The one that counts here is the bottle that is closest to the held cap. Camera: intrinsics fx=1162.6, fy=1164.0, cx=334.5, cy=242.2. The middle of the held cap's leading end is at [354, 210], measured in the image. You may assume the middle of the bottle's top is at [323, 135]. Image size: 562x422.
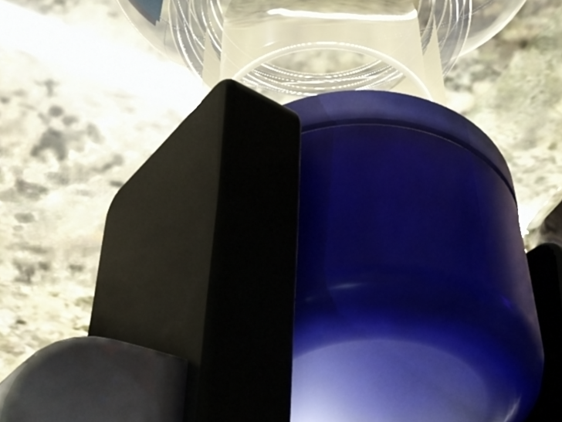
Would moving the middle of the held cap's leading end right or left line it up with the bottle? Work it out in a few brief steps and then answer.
Leading end at [354, 210], bottle at [323, 135]
Gap along the axis ≈ 8.9 mm
Pushed straight on, it lands at [351, 148]
Its miss has a component of 26.8 px right
Scale that way ≈ 9.87 px/mm
Offset = 26.8 / 9.87 = 2.7 mm
=> left
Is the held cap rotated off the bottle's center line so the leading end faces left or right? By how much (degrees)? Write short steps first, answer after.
Leading end at [354, 210]
20 mm back along its center line: [367, 379]
If it were straight, that would be at [363, 379]
The difference has a component of 3.8 px right
At about 11.76 px/mm, that's 3.8 / 11.76 = 0.3 mm
Its rear end leans asin(0.3 / 20) = 1° that way, so its leading end points left
=> left, 1°
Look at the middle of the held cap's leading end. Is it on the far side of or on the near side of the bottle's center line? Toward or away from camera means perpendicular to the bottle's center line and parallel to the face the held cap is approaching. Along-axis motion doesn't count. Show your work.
Leading end at [354, 210], bottle at [323, 135]
Gap along the axis ≈ 8.9 mm
Pushed straight on, it lands at [351, 148]
Its miss has a component of 14.1 px to the far side
Scale that way ≈ 7.33 px/mm
Offset = 14.1 / 7.33 = 1.9 mm
=> far side
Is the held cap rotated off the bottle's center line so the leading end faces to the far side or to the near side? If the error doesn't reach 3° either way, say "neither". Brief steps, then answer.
If it were straight, the held cap would be seen about 46° from end-on
It's seen about 46° from end-on
Its rear end leans 46 - 46 = 0°
=> neither
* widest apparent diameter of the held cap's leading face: 320 px
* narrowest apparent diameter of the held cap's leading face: 222 px
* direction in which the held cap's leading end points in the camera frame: [-0.04, -0.74, 0.68]
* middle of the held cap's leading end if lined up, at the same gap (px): [325, 197]
